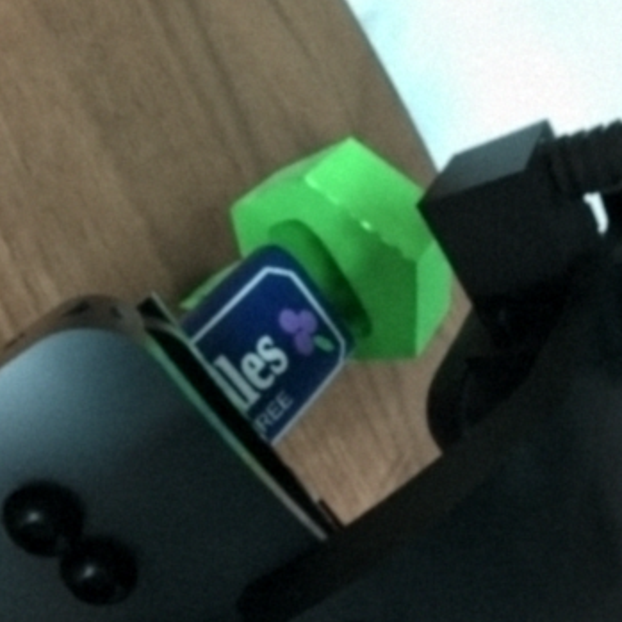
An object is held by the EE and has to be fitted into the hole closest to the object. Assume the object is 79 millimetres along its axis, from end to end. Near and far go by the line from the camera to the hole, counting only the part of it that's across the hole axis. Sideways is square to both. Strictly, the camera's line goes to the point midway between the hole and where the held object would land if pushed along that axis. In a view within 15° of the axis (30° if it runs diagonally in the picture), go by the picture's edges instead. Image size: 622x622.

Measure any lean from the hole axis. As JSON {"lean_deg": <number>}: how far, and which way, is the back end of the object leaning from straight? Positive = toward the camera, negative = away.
{"lean_deg": -8}
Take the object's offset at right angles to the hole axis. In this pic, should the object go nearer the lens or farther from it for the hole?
Nearer
